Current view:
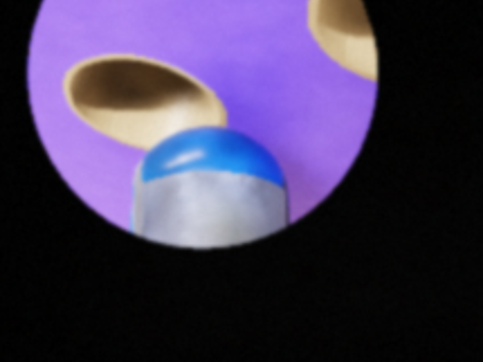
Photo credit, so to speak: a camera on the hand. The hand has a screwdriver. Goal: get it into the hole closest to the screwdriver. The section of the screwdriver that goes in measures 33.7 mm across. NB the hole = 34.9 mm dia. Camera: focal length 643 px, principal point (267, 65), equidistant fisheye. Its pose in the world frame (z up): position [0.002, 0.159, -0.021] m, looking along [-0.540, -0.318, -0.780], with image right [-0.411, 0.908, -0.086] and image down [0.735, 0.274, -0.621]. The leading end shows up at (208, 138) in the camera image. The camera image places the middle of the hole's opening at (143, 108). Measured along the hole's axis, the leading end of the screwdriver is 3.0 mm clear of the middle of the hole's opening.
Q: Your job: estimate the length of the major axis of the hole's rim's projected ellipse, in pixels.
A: 154
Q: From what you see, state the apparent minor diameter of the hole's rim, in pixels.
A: 82
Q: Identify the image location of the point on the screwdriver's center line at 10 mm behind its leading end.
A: (209, 179)
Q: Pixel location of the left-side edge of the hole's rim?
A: (69, 88)
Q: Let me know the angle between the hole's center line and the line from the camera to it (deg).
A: 59
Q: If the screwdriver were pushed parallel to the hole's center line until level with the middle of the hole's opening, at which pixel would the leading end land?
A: (211, 127)
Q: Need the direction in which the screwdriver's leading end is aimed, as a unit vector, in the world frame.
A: [-0.89, -0.46, 0.06]
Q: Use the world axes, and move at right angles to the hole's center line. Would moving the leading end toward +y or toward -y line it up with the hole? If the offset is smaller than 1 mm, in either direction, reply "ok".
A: -y
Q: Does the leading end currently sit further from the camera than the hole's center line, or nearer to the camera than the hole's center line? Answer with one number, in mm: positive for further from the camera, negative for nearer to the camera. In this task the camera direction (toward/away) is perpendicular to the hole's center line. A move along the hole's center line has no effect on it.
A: +1
